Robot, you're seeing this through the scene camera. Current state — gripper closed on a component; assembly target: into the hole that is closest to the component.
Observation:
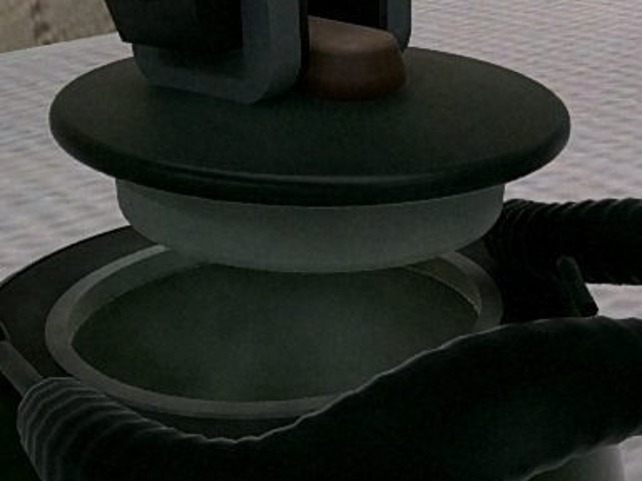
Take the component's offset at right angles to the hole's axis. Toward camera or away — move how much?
4 mm away from the camera.

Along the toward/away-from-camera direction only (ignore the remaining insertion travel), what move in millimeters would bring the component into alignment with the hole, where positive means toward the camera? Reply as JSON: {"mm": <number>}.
{"mm": -4}

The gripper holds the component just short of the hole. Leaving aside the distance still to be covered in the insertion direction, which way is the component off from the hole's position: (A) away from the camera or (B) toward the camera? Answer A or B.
B

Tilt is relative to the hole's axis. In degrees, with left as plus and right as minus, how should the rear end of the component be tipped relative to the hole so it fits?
+4°

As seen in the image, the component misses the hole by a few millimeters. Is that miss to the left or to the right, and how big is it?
To the right, 5 mm

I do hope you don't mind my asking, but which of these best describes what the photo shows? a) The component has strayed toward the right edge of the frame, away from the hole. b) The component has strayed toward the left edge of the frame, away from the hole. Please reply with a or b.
a

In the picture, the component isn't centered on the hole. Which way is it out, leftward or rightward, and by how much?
Rightward, 5 mm
